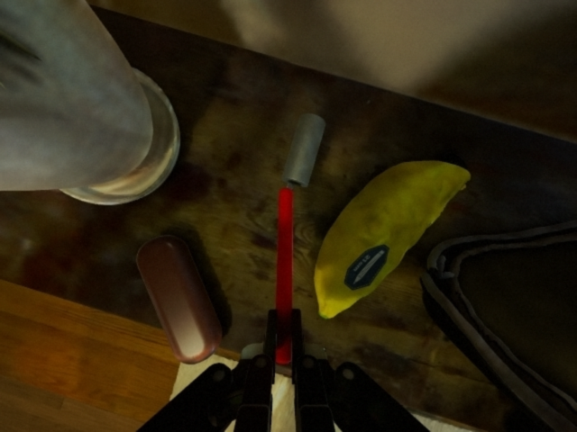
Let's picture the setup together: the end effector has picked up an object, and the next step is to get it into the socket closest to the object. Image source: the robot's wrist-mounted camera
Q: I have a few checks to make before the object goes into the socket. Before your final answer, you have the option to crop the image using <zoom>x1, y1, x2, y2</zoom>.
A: <zoom>240, 140, 340, 240</zoom>
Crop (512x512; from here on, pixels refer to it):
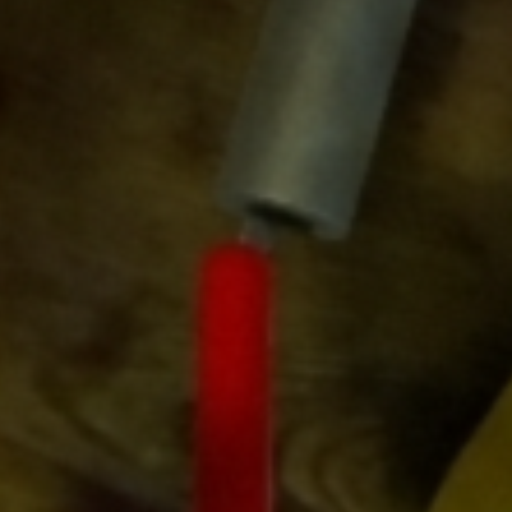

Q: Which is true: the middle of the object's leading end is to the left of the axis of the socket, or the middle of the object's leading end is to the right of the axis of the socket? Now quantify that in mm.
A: Left, 5.4 mm

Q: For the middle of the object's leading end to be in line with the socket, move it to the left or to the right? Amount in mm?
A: Right, 5.4 mm

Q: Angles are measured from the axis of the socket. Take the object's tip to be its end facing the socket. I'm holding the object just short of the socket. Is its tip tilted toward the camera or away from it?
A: Away from the camera.

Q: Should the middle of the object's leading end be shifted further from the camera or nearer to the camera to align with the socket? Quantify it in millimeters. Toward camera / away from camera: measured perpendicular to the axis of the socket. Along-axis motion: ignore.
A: Unclear from this view: probably between 5.0 mm further and 22.0 mm further. A closer look or another angle would help.

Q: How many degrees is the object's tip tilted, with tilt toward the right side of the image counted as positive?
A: -14°

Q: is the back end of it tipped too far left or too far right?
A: right
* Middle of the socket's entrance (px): (279, 217)
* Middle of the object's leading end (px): (236, 254)
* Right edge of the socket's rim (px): (316, 228)
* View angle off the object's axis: 63 deg
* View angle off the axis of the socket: 78 deg
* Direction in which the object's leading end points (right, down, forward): [0.01, -0.94, 0.33]
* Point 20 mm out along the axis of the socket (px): (248, 323)

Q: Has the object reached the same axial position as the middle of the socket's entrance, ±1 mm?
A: No
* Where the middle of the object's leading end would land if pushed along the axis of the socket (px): (253, 198)
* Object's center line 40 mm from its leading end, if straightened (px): (169, 479)
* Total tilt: 23 deg
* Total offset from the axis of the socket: 10.1 mm
